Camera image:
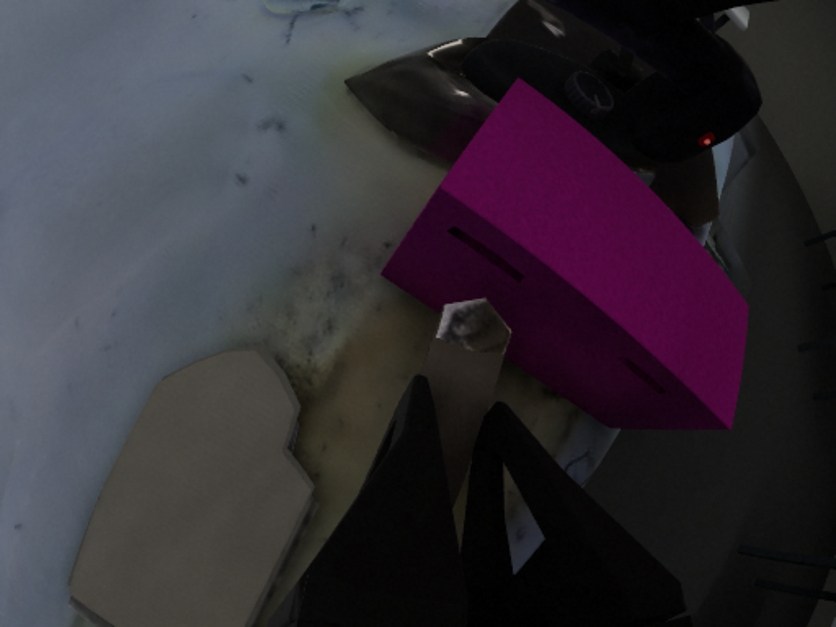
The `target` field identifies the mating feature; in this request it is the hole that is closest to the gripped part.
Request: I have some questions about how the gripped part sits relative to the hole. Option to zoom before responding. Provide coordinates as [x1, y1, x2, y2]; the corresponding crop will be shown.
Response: [270, 140, 620, 490]
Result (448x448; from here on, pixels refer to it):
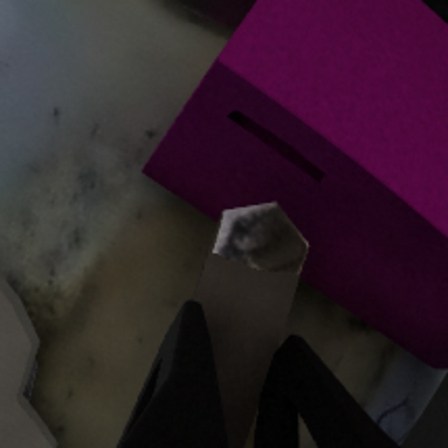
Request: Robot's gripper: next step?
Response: Swing the gripped part's tail end 11° left and 11° toward the camera, pivoting on its leading end. Shift the gripped part 5 mm left and 15 mm toward the camera. Then slide it straight in.
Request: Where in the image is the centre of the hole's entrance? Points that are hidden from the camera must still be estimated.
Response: (279, 146)
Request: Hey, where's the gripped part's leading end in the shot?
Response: (274, 202)
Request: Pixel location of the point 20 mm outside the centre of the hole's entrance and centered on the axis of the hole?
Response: (241, 217)
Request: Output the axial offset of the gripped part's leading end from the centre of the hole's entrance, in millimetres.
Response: 6 mm
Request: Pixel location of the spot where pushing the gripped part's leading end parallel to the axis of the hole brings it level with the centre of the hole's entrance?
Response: (283, 184)
